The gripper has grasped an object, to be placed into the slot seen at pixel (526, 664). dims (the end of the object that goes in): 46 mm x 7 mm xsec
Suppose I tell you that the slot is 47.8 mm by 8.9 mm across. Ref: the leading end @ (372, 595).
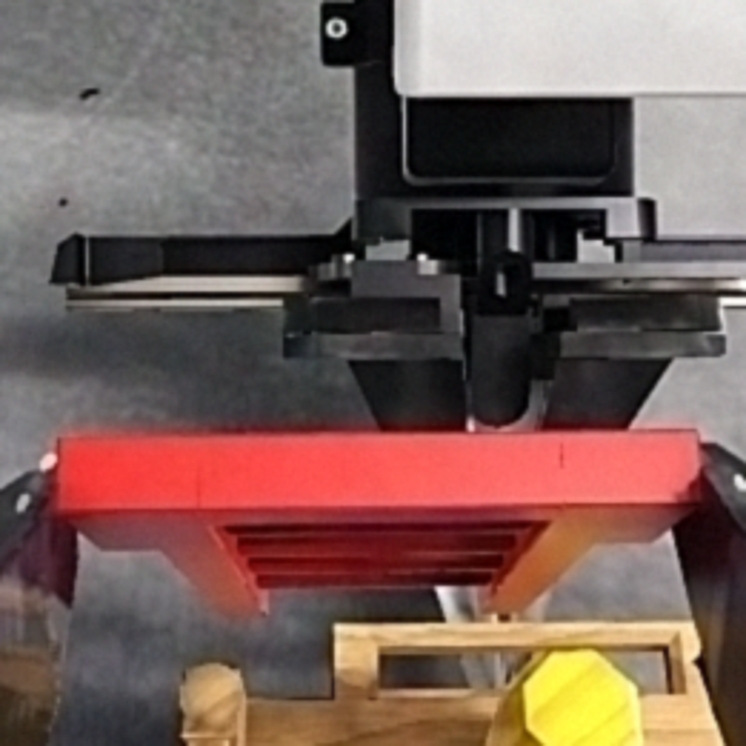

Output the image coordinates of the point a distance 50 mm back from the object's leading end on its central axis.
(375, 550)
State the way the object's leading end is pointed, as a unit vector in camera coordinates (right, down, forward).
[-0.04, 0.30, 0.95]
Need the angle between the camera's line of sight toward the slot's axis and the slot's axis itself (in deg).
18°
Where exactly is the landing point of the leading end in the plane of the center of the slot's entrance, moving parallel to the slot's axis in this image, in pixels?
(372, 618)
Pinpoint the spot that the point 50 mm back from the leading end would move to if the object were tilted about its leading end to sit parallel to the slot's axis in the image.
(375, 464)
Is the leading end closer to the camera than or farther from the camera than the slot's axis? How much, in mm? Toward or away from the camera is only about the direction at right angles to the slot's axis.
Farther, 3 mm
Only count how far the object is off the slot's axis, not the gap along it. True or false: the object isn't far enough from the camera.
False
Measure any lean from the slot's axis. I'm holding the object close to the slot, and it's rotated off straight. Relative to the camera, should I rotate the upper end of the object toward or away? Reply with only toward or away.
away
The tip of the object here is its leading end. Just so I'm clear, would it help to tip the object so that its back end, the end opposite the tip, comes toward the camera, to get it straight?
No
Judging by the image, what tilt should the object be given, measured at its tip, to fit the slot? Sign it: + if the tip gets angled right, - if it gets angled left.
2°
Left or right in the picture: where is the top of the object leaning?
Right
